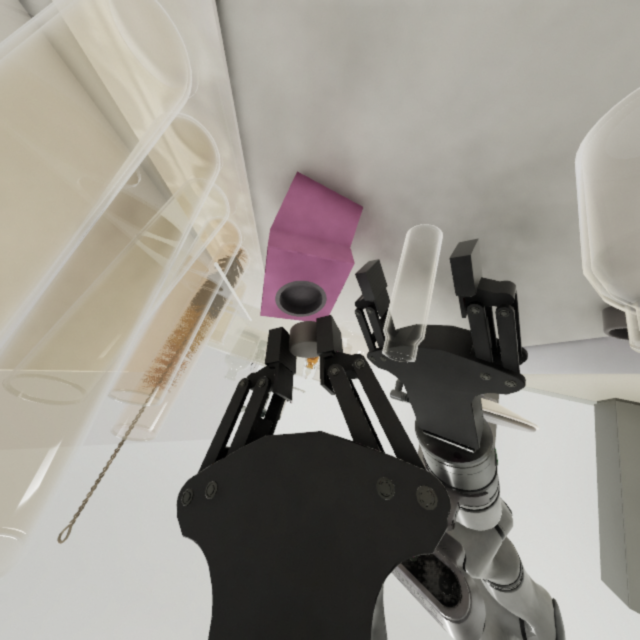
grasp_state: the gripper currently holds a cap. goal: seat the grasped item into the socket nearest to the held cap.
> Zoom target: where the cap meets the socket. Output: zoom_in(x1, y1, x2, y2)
zoom_in(260, 270, 360, 370)
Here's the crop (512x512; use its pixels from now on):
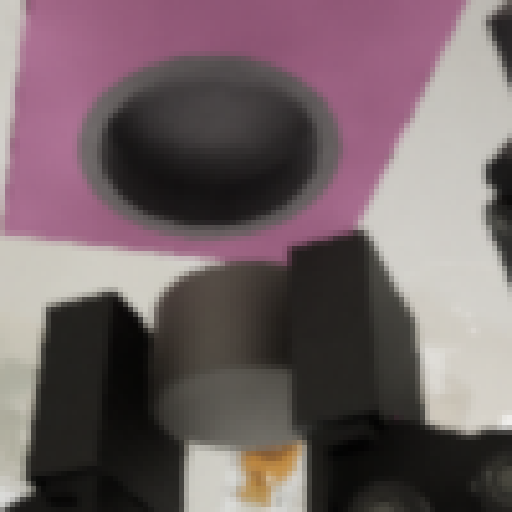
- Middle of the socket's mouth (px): [210, 155]
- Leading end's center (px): [247, 310]
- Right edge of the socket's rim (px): [321, 153]
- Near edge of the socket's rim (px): [206, 71]
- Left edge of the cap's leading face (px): [152, 311]
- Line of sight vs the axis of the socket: 46.1°
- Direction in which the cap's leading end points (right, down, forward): [-0.04, -0.83, 0.56]
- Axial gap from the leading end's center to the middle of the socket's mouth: 19.9 mm
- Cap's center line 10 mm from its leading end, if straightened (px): [250, 389]
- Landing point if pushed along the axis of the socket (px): [242, 174]

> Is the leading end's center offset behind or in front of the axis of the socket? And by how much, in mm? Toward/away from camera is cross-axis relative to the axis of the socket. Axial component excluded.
3.4 mm behind

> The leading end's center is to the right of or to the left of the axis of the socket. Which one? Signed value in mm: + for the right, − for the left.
3.6

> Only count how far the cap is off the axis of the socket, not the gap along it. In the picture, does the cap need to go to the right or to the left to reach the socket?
It needs to go to the left.

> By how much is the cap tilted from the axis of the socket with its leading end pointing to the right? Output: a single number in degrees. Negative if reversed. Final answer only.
1.3
